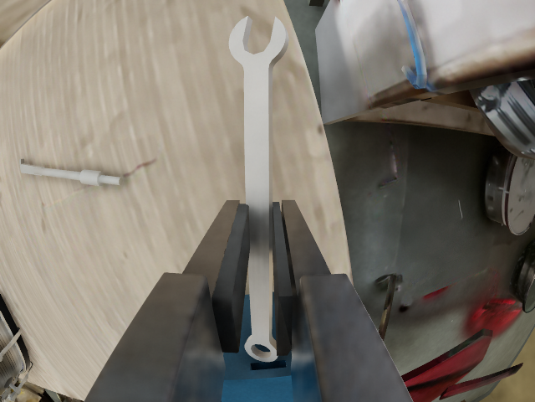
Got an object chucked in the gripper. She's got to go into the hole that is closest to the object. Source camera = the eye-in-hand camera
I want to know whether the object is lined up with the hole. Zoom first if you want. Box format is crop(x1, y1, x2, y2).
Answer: crop(200, 252, 350, 402)
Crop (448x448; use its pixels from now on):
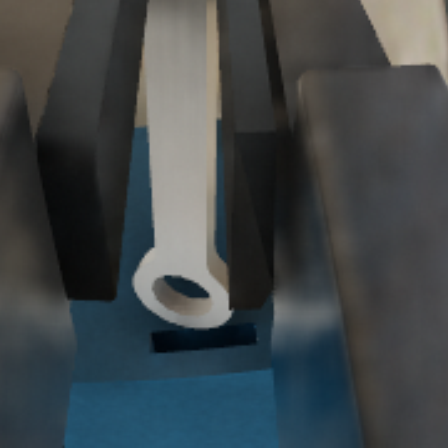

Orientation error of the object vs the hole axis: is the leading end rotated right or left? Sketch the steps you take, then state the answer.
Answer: Leading end at x=187, y=317
50 mm back along its center line: x=178, y=37
If it were straight, that would be at x=135, y=28
The difference has a component of 40.7 px right
At about 8.91 px/mm, that's 40.7 / 8.91 = 4.6 mm
Its tail end leans asin(4.6 / 50) = 5° that way, so its leading end points left
Answer: Left

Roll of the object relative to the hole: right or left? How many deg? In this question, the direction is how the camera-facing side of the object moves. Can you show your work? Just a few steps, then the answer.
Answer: Across its leading end, its midline runs from x=159, y=310 to x=215, y=324
Matched to the hole, that would run from x=157, y=318 to x=217, y=316
So it's rolled about 21° left
Answer: 21 degrees left

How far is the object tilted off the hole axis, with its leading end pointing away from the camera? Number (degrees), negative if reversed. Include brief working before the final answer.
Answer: If it were straight, the object would be seen about 41° from end-on
It's seen about 37° from end-on
Its tail end leans 41 - 37 = 4° closer to the camera, so its leading end points farther from the camera
Answer: +4

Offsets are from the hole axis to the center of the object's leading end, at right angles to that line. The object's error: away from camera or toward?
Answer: Away from the camera.

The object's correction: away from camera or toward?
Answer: Toward the camera.

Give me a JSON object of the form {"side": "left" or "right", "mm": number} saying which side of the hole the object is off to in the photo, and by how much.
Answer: {"side": "left", "mm": 1.6}

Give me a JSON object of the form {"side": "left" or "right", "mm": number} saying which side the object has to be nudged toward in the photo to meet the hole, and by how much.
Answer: {"side": "right", "mm": 1.6}
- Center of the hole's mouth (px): x=202, y=338
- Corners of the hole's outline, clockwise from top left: x=150, y=332, x=254, y=322, x=257, y=343, x=149, y=353
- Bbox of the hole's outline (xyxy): [149, 322, 257, 353]
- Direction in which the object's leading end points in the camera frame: [0.01, 0.96, 0.27]
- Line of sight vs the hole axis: 39 degrees
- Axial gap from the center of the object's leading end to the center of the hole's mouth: 1.4 mm
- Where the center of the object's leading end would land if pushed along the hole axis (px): x=188, y=323
